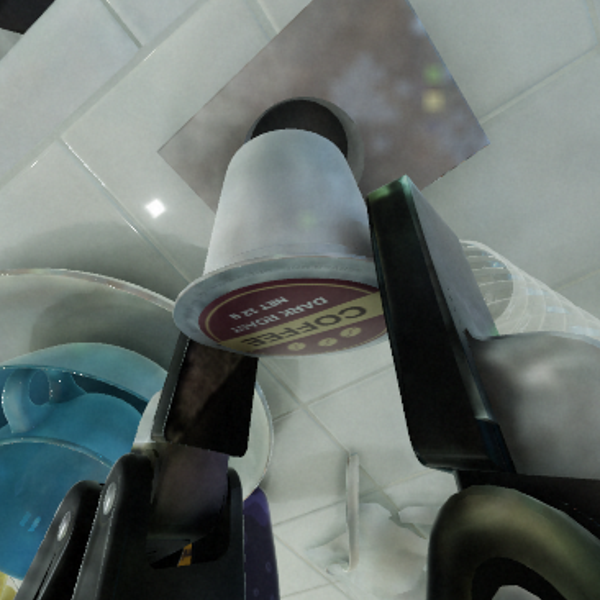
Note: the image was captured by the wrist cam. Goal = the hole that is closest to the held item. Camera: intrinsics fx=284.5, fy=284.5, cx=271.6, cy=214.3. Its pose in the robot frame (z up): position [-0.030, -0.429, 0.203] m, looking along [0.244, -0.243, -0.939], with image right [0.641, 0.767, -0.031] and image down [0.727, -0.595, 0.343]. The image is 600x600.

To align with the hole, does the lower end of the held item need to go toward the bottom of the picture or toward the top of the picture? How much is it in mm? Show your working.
Leading end at (286, 179), hole at (302, 162)
Gap along the axis ≈ 8.7 mm
Pushed straight in, it lands at (286, 173)
Its miss has a component of 11.0 px toward the bottom of the picture
Scale that way ≈ 2.93 px/mm
Offset = 11.0 / 2.93 = 3.8 mm
Final answer: Up, 3.8 mm
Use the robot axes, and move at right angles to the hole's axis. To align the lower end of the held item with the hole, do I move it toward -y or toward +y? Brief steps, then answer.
Move to the right ≈ 5.3 mm, along [0.64, 0.77, 0.00]
Move toward the bottom of the picture ≈ -3.7 mm, along [0.77, -0.64, 0.00]
y: 5.3 × 0.77 + -3.7 × -0.64 = 6.4 mm
Final answer: +y
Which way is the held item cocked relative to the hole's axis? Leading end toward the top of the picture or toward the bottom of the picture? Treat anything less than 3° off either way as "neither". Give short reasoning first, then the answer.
Leading end at (286, 179)
30 mm back along its center line: (293, 261)
If it were straight, that would be at (289, 211)
The difference has a component of 56.5 px toward the bottom of the picture
At about 3.97 px/mm, that's 56.5 / 3.97 = 14.2 mm
Its tail end leans asin(14.2 / 30) = 28° that way, so its leading end points toward the top of the picture
Final answer: Up
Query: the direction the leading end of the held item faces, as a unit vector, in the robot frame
[-0.39, 0.27, -0.88]
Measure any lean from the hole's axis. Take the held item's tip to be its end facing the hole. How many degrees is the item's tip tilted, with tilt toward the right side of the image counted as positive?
-3°
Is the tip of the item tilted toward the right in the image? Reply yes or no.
no
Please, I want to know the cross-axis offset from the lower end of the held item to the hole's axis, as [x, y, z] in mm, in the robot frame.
[0.6, 6.5, 0.0]
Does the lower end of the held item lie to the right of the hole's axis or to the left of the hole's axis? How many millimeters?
Left, 5.3 mm
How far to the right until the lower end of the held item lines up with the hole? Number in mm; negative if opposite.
5.3
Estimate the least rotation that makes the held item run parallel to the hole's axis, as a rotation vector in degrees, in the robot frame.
[-16, -24, 0]
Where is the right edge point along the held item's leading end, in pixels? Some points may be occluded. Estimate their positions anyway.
(346, 178)
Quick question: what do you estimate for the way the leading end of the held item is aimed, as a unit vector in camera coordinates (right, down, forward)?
[-0.02, -0.75, 0.66]
